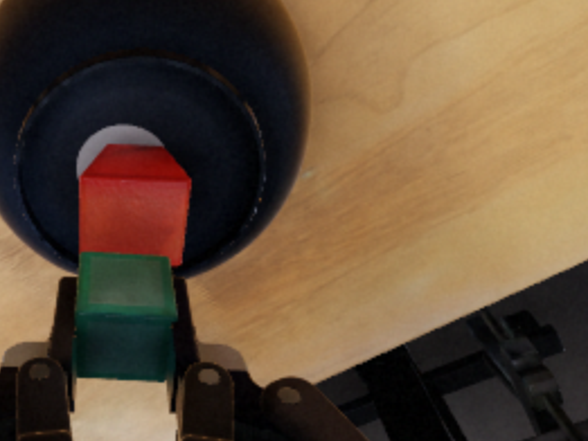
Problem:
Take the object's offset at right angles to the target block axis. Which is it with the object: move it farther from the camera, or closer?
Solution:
Move it closer to the camera, 2.8 mm.
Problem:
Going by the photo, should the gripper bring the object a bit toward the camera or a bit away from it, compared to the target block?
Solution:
A bit toward the camera, 2.8 mm.
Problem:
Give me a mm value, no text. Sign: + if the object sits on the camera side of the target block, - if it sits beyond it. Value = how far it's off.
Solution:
-2.8
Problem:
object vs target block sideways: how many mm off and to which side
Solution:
3.7 mm, left
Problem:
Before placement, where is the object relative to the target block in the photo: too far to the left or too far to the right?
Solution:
It's too far to the left.
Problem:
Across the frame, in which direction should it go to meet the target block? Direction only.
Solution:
right
